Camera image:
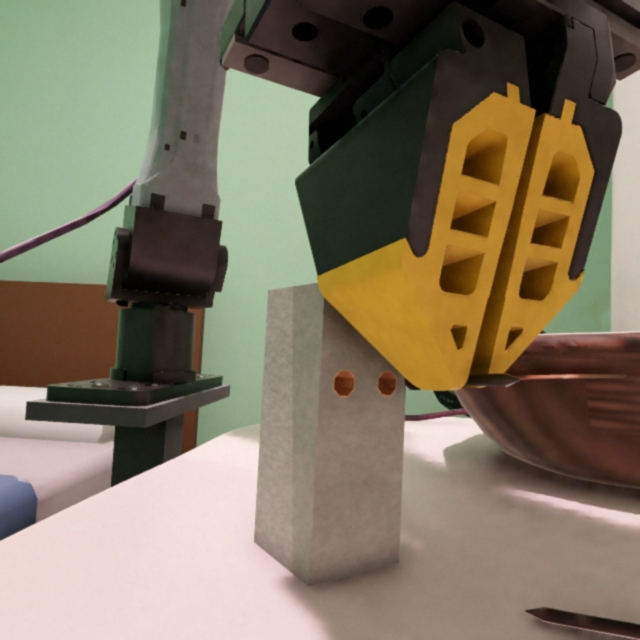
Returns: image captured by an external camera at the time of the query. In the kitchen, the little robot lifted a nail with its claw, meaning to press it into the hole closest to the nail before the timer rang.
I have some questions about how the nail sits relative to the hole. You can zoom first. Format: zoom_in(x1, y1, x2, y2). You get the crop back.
zoom_in(350, 290, 530, 470)
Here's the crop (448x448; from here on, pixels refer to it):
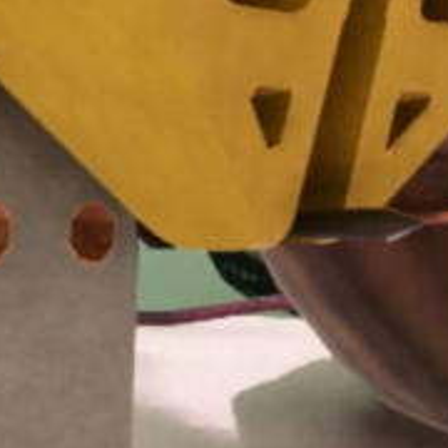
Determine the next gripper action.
Tilt the nail's back end 4° down in the image and 6° away from the camera, pivoting on its leading end. Shift the nail 1.9 mm down in the image and 2.5 mm towards the camera. Then push it straight in.
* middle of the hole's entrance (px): (92, 233)
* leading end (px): (156, 223)
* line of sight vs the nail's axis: 39°
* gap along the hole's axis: 7.3 mm
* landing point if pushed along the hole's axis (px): (111, 218)
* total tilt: 7°
